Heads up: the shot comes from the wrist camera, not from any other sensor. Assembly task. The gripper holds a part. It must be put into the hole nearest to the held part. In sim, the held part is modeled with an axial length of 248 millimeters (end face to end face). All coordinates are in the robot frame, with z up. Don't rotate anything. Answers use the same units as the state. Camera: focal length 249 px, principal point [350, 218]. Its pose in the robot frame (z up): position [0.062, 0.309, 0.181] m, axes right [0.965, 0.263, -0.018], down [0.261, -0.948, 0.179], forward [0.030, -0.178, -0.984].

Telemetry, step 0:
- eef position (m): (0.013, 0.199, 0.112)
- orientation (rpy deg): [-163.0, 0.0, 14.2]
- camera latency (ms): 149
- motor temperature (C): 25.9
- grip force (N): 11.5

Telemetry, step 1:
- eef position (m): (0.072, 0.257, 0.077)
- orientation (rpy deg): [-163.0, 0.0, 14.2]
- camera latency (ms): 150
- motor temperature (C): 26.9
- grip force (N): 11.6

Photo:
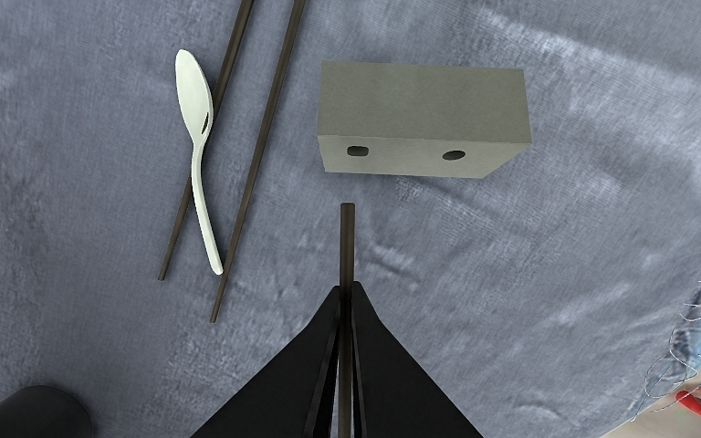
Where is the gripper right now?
(0.072, 0.257, 0.077)
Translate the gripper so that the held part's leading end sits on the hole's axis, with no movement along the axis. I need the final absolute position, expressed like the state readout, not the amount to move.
(0.076, 0.257, 0.074)
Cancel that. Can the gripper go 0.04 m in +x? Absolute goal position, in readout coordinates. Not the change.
(0.112, 0.257, 0.077)
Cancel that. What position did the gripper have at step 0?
(0.013, 0.199, 0.112)
